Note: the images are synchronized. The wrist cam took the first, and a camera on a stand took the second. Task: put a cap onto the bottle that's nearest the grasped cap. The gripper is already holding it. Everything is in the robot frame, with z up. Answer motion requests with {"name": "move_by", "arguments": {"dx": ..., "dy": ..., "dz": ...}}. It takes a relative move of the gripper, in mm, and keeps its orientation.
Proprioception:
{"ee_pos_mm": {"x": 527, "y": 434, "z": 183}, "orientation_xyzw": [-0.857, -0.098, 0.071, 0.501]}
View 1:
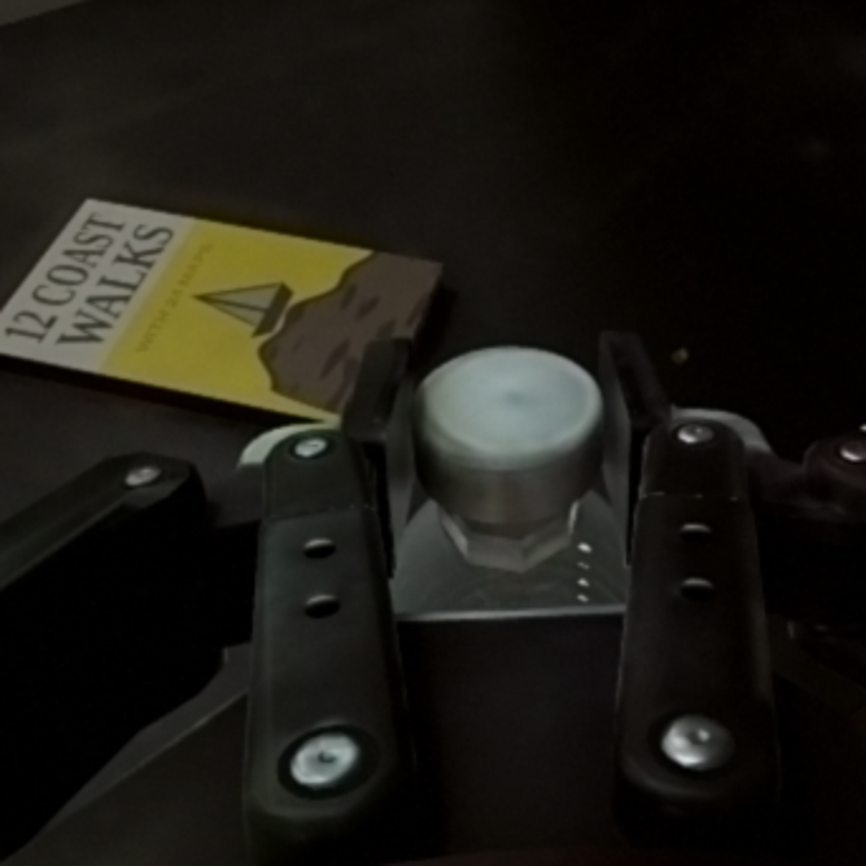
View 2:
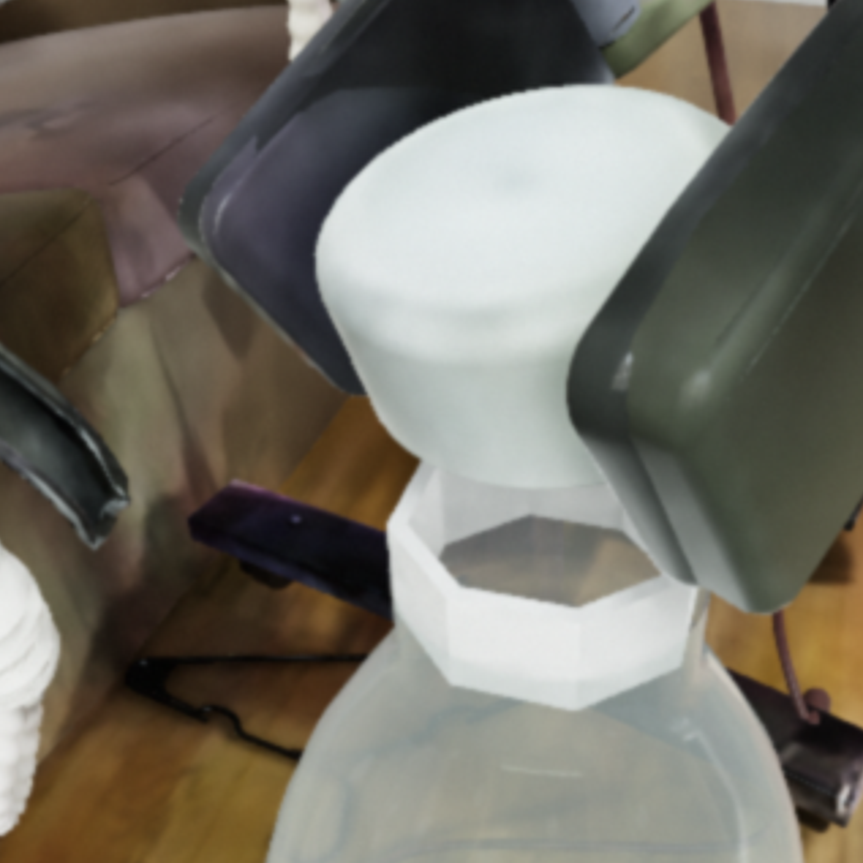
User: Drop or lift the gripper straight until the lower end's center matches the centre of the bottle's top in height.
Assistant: {"name": "move_by", "arguments": {"dx": 0, "dy": 0, "dz": -13}}
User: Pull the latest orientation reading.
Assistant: [-0.857, -0.098, 0.071, 0.501]
